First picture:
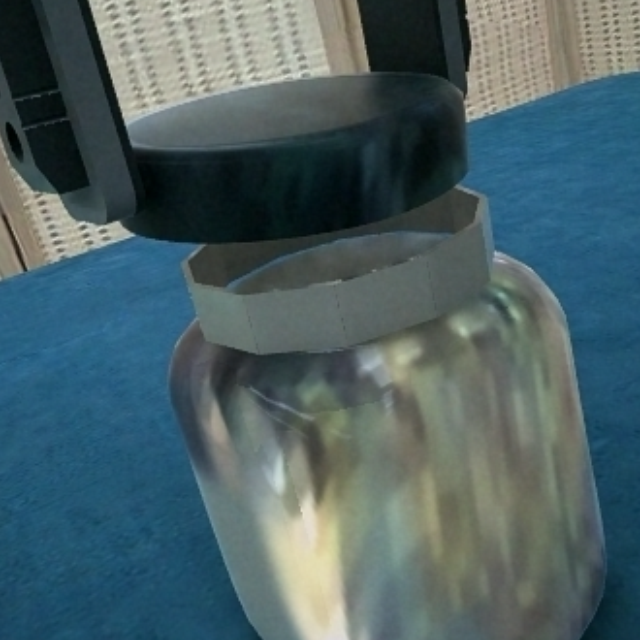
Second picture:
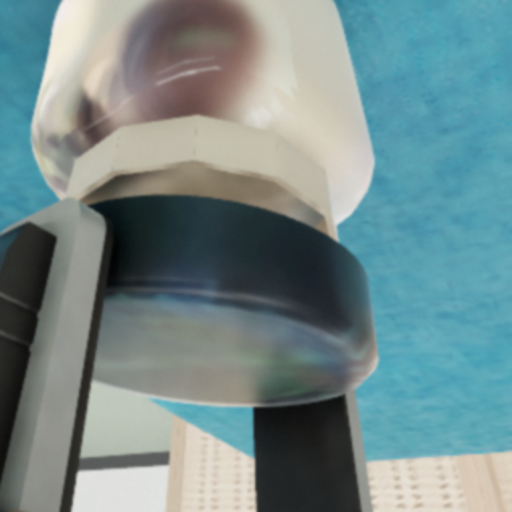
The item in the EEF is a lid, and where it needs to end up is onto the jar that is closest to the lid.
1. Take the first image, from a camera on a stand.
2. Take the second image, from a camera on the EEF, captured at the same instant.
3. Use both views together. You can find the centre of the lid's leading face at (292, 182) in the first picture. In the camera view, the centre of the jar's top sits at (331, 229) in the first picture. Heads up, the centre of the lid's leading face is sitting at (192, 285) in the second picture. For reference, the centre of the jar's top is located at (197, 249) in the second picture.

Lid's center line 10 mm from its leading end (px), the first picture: (282, 130)
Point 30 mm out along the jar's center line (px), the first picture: (295, 75)
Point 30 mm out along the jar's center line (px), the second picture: (187, 398)
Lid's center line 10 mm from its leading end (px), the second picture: (186, 337)
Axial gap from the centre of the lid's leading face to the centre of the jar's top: 11 mm
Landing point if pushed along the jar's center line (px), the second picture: (196, 236)
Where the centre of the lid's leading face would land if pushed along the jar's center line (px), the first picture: (305, 235)

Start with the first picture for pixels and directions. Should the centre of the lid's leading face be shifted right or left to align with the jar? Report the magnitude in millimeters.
Right, 5 mm

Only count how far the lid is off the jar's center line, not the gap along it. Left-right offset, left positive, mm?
5 mm

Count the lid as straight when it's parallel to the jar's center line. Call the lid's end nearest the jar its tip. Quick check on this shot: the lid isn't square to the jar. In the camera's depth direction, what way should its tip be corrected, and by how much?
Toward the camera, 3°

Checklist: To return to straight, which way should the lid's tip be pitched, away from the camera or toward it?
The tip should be pitched 3° toward the camera.

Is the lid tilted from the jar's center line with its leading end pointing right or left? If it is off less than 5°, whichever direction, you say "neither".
neither

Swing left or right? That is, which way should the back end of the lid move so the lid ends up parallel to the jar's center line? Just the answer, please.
Left
